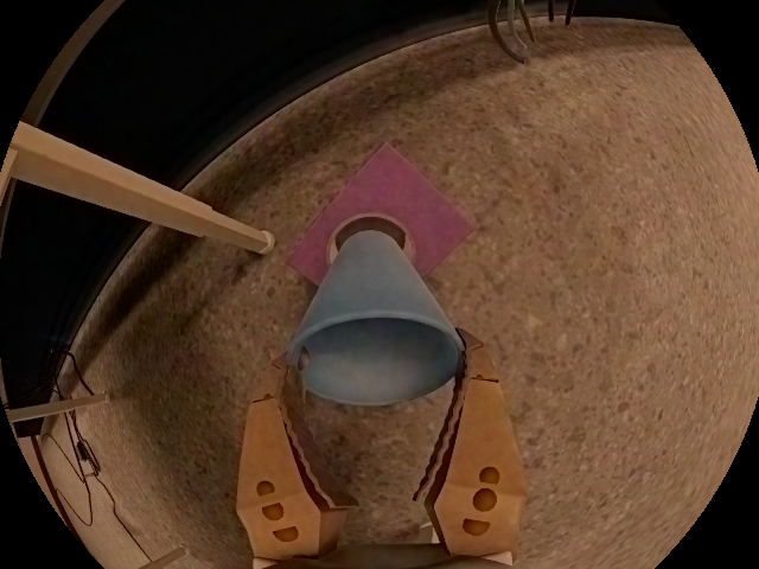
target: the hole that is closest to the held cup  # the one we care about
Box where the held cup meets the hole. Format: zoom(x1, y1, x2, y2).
zoom(210, 200, 510, 500)
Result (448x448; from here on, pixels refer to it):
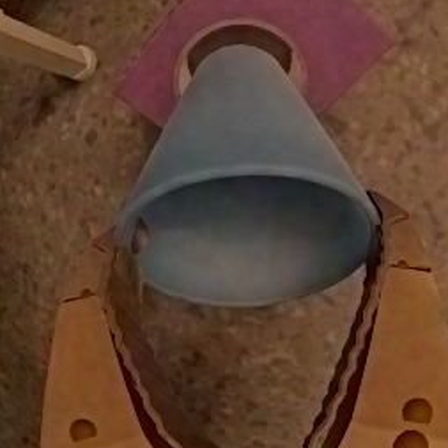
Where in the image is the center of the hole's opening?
(240, 84)
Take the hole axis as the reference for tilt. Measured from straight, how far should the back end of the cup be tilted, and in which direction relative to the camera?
13°, toward the camera
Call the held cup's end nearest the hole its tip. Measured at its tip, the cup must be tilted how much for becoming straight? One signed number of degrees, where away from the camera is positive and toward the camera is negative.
+13°
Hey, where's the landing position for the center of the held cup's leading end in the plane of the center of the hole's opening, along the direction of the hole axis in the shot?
(238, 75)
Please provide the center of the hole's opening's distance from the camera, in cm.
20.1 cm
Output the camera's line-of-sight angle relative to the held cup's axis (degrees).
36°
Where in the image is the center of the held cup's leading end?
(239, 81)
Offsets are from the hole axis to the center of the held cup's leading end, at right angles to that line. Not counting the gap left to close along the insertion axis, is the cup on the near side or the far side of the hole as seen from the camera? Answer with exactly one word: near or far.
near
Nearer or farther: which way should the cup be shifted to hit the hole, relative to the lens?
Farther
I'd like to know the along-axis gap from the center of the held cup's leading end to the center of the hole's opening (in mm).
7 mm
